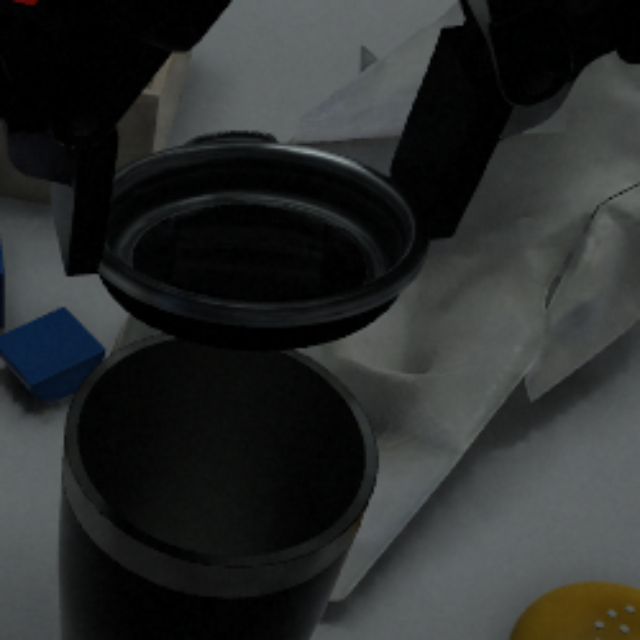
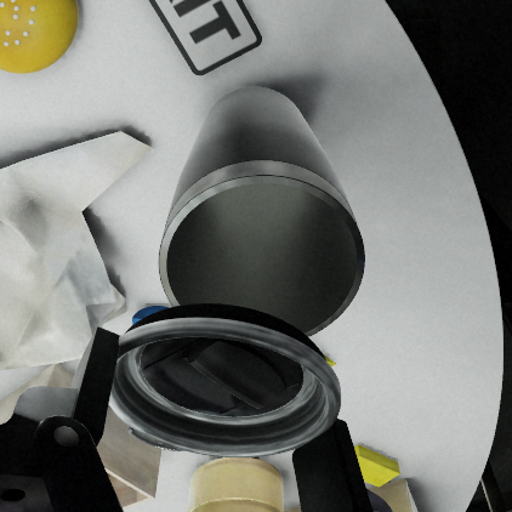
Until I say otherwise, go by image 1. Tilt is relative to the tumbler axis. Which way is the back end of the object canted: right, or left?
It's canted left.

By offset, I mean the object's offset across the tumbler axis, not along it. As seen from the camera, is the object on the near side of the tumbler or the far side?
far

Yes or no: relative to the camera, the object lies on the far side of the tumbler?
Yes

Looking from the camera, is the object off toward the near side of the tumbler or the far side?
Far side

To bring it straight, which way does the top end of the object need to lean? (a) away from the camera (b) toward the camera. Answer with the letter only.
b

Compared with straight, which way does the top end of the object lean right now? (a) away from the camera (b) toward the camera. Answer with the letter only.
a

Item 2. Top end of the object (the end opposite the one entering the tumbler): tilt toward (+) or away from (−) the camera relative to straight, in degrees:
-10°
